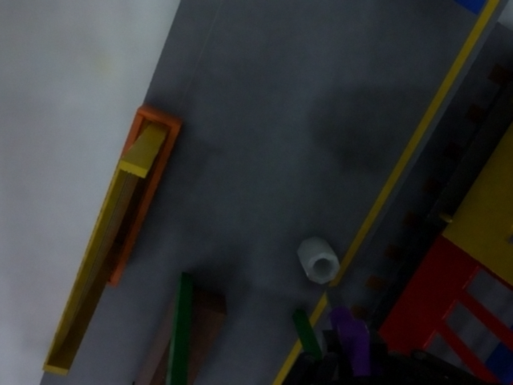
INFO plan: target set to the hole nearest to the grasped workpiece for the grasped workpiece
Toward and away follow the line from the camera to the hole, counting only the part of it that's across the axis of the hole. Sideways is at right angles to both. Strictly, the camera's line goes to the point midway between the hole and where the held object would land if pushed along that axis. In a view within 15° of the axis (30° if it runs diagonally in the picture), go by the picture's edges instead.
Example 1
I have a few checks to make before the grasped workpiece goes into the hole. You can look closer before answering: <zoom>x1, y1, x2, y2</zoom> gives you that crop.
<zoom>270, 240, 370, 340</zoom>
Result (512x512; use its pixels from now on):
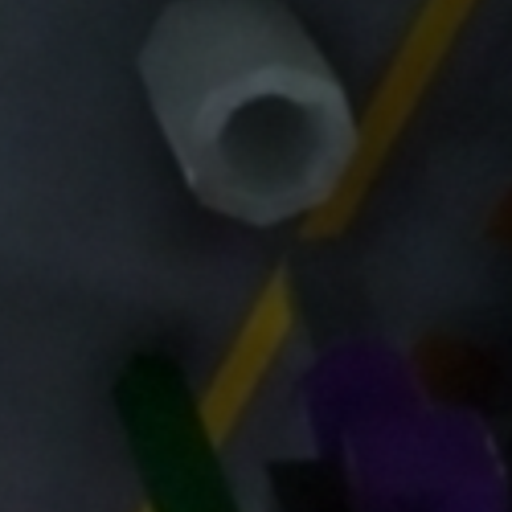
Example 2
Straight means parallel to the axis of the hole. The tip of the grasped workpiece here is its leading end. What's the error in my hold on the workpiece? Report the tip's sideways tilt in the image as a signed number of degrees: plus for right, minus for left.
6.4°
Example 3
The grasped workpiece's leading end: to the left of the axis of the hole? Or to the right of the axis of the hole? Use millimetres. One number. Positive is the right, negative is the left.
-2
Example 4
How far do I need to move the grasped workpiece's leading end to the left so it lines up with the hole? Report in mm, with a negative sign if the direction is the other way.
-2
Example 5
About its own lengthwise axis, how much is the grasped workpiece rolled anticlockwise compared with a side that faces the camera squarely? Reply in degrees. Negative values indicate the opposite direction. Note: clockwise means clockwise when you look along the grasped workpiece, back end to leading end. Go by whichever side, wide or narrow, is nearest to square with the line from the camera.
-11.8
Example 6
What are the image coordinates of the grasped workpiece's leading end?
(312, 256)
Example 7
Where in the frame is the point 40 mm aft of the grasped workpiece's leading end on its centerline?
(393, 494)
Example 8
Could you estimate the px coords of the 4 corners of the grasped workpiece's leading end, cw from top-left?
(281, 234), (340, 227), (344, 277), (285, 284)
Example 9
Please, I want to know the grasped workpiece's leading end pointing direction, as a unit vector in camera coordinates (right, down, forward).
[-0.01, -0.33, 0.94]
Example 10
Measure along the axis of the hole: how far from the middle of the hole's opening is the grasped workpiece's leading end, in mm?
24 mm
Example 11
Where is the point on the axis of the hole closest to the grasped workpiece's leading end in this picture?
(331, 251)
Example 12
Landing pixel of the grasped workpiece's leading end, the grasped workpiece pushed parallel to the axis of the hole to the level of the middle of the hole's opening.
(254, 150)
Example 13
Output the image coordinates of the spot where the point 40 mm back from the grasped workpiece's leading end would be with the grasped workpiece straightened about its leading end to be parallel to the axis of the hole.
(442, 488)
